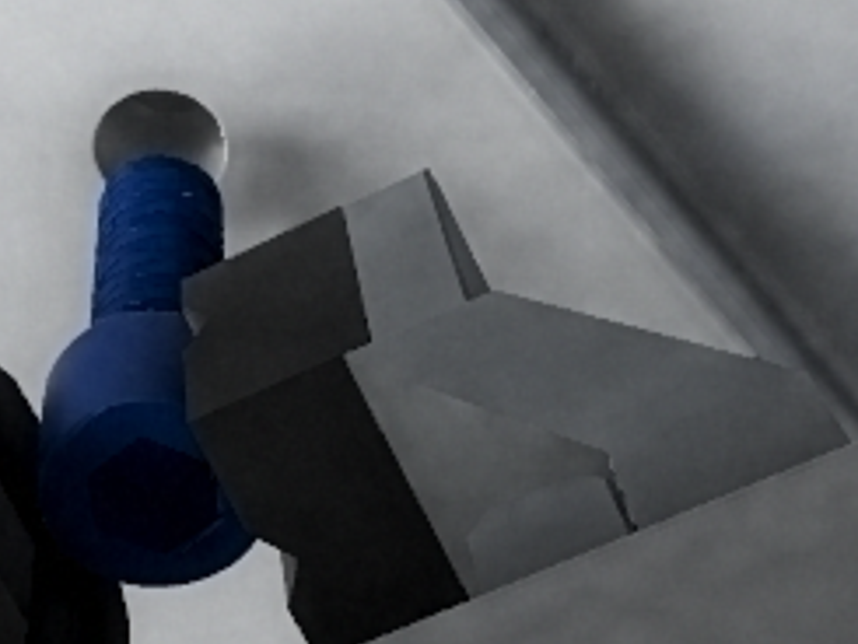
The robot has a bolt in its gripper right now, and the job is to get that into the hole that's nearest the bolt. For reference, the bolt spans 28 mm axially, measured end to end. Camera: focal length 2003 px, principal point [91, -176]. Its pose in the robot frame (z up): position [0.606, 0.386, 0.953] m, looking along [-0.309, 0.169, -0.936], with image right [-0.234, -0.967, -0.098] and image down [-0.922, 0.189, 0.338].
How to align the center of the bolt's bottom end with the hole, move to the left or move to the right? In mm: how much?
0.6 mm left
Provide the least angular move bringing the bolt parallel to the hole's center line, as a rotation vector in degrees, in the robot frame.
[-2, 3, 0]
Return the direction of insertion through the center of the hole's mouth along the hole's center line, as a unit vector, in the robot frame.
[0.00, 0.00, -1.00]
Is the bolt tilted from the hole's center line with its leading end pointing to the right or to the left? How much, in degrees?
3.1° left
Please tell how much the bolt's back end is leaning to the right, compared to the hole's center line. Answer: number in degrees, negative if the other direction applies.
3.1
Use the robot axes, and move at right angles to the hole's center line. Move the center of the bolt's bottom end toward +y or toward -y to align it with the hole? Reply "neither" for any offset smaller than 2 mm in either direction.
neither
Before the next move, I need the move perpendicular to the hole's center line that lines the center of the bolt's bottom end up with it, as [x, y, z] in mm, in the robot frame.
[0.2, 0.5, 0.0]
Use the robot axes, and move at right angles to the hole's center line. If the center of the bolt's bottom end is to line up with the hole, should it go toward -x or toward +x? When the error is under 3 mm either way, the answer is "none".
none
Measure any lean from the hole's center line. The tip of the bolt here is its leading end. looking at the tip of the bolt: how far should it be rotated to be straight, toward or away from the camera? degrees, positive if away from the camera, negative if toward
+1.9°
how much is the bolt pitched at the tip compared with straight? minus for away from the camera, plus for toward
+1.9°
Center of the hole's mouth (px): [159, 150]
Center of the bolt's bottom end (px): [161, 203]
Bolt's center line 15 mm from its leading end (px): [157, 343]
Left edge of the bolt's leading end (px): [99, 196]
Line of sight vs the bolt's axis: 32.7°
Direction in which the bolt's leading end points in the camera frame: [0.05, -0.38, 0.93]
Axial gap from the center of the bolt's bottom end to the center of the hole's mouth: 7.0 mm
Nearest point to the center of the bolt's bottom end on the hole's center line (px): [152, 202]
